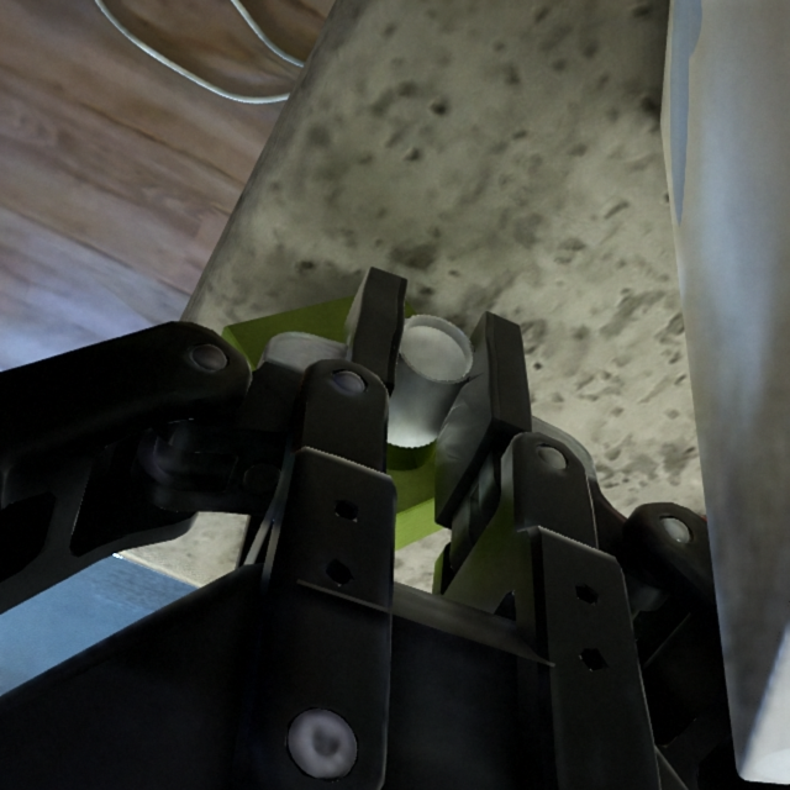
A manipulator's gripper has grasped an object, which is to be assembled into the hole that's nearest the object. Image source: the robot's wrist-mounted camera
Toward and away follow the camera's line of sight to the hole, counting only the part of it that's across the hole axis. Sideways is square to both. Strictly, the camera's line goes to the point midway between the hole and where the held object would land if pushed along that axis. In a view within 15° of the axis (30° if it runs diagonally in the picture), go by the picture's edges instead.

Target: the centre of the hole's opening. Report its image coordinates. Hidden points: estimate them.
(388, 427)

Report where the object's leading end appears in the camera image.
(398, 407)

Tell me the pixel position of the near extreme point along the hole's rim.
(368, 462)

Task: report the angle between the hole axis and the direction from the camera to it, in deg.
43°

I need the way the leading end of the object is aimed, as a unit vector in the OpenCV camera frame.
[-0.34, 0.56, 0.75]

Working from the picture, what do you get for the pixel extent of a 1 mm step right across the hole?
5.2

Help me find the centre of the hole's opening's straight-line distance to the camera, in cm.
17.2 cm

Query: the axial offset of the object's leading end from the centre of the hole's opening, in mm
9 mm

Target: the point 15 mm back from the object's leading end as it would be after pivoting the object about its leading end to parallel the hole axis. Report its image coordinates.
(428, 354)

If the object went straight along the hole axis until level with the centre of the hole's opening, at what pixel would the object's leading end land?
(382, 435)

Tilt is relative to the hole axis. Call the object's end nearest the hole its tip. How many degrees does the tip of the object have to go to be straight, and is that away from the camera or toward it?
4°, toward the camera

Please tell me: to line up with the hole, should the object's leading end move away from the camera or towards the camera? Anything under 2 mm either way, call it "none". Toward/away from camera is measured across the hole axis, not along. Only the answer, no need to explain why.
away

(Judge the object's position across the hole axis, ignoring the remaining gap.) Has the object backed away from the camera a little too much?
No

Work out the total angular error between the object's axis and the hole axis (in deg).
4°
